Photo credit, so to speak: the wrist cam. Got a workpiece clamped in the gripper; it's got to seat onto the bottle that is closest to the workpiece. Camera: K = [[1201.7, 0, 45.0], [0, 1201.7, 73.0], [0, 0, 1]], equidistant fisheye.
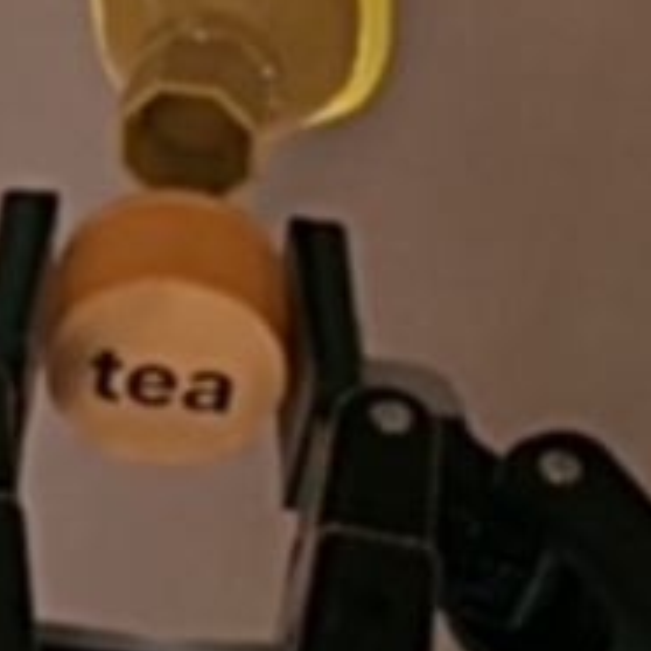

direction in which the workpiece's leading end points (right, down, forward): [0.11, -0.46, 0.88]

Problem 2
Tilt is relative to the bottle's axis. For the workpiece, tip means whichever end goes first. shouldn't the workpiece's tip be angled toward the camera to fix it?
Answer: yes

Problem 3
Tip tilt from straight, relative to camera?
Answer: 5° away from the camera.
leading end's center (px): (169, 279)
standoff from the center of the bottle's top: 35.7 mm

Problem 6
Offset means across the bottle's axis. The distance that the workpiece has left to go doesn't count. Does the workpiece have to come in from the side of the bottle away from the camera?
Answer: No

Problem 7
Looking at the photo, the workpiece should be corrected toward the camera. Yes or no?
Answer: No
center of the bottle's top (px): (186, 148)
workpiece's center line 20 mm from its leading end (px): (164, 375)
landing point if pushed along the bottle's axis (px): (211, 139)
